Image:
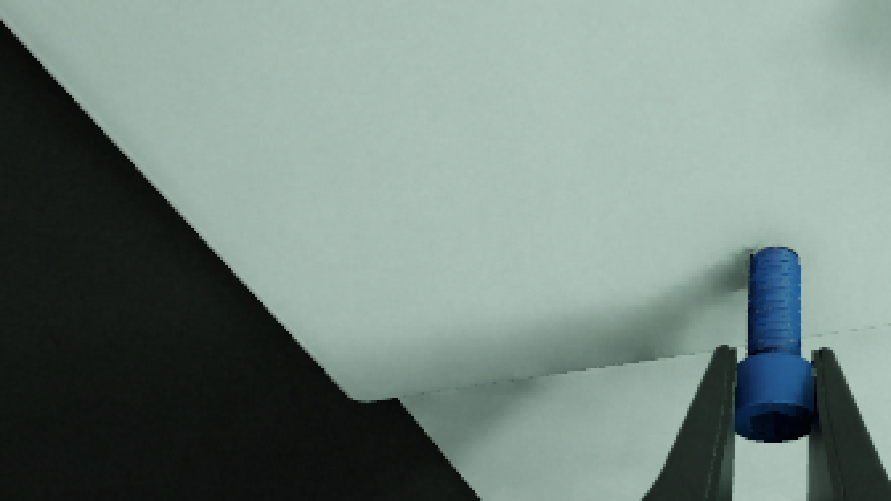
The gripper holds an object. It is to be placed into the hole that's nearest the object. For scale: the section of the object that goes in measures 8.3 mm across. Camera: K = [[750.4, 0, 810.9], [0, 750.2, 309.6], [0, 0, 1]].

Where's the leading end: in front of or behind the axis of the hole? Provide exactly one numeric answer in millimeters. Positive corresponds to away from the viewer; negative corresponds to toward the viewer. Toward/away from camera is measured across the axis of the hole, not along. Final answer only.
-3.4
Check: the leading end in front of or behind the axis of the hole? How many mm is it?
in front, 3.4 mm
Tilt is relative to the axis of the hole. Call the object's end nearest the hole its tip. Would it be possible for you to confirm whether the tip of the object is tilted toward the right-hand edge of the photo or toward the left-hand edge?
It is tilted toward the right-hand edge.
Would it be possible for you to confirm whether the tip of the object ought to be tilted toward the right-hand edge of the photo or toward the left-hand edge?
It ought to be tilted toward the left-hand edge.
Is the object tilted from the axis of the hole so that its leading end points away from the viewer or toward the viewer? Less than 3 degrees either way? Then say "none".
none
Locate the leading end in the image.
(775, 263)
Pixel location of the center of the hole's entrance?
(772, 265)
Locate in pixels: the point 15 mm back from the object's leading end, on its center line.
(775, 343)
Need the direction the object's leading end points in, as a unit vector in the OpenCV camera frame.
[-0.03, -0.82, 0.57]
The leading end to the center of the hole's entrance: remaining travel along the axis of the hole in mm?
2.7 mm
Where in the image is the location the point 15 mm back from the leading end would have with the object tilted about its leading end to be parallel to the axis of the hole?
(791, 339)
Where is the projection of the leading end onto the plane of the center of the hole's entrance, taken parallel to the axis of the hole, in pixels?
(772, 251)
